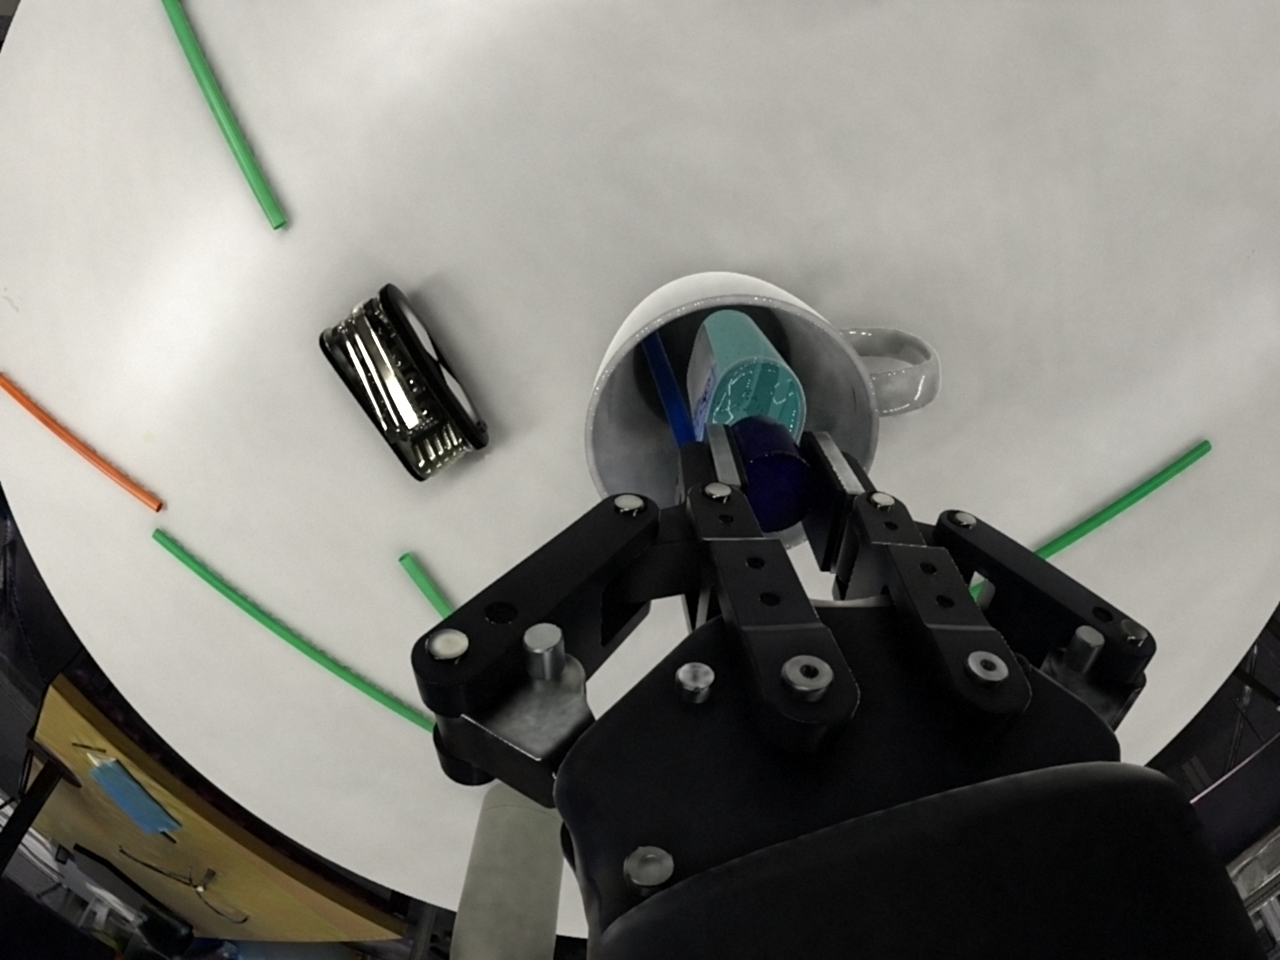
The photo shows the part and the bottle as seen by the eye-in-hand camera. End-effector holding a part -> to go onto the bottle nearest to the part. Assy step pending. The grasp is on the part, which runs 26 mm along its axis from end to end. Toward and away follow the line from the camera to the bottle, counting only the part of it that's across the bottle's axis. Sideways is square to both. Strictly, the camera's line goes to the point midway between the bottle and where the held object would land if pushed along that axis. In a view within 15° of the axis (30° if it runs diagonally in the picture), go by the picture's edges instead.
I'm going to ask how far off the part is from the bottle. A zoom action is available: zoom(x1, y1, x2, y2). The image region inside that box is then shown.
zoom(630, 340, 830, 540)
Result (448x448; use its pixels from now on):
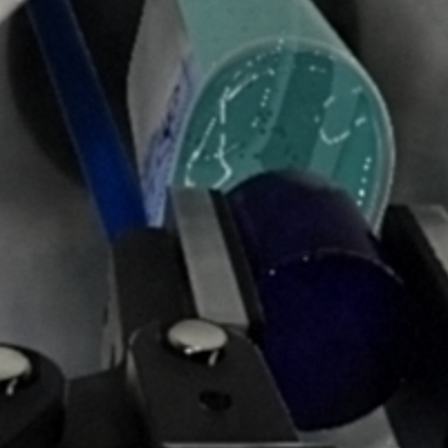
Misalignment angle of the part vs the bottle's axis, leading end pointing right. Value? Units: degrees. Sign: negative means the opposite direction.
-1
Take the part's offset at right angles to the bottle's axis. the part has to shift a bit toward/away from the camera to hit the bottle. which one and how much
away, 4 mm
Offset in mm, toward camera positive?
4 mm
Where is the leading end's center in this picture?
[282, 248]
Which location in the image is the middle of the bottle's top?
[282, 234]
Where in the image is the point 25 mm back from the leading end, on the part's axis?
[318, 341]
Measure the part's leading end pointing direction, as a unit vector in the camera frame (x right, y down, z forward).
[0.01, -0.46, 0.89]
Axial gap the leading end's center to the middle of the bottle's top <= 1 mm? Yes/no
No
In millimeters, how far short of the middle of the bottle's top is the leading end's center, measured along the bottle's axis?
13 mm
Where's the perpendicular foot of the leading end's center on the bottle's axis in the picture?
[296, 274]
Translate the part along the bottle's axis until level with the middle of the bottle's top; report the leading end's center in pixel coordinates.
[269, 210]
